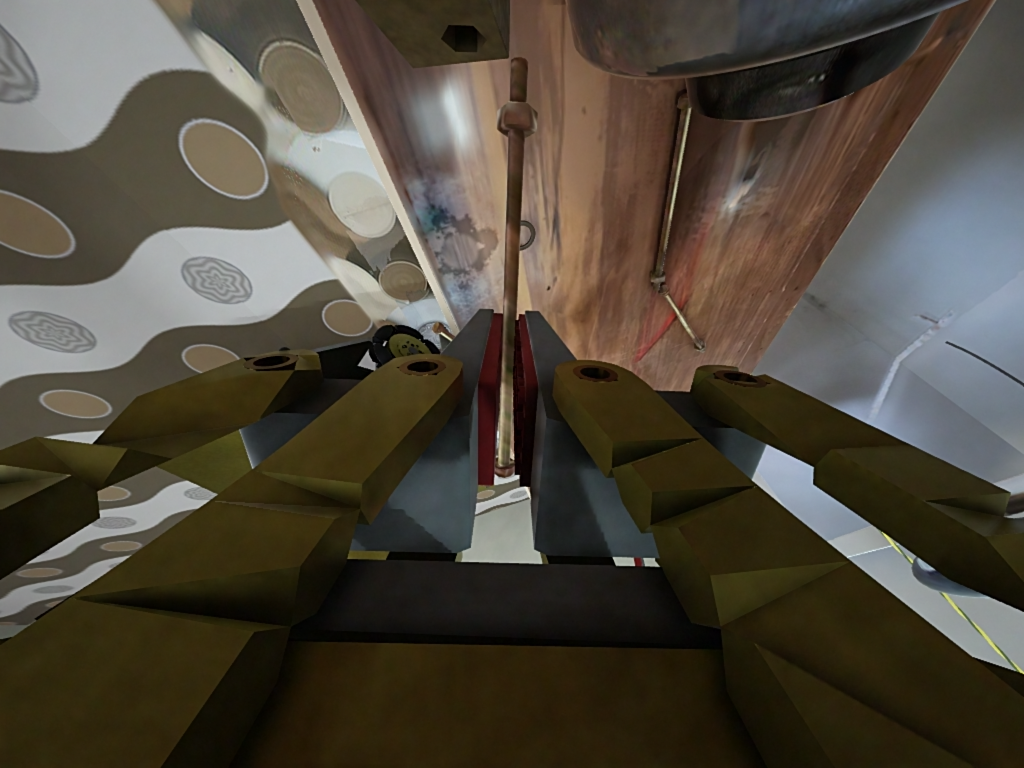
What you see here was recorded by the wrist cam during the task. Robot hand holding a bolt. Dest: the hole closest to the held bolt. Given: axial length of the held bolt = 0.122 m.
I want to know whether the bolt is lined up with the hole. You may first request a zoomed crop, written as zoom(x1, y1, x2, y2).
zoom(350, 0, 640, 290)
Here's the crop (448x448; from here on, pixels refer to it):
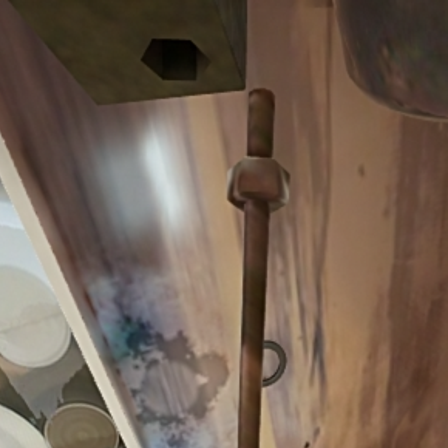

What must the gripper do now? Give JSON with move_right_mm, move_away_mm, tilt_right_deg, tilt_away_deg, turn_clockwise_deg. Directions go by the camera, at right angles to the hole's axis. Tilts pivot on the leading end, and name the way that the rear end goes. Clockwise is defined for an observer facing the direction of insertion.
{"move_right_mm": -14.0, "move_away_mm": 1.7, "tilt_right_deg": 1, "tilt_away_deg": 0, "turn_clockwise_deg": 0}
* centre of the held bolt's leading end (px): (261, 96)
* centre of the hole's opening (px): (175, 61)
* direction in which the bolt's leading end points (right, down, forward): [0.04, -0.95, -0.32]
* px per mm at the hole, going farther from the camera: 4.1
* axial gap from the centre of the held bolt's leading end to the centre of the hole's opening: 4.7 mm
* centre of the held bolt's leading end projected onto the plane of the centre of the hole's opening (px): (262, 59)
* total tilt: 1 degree
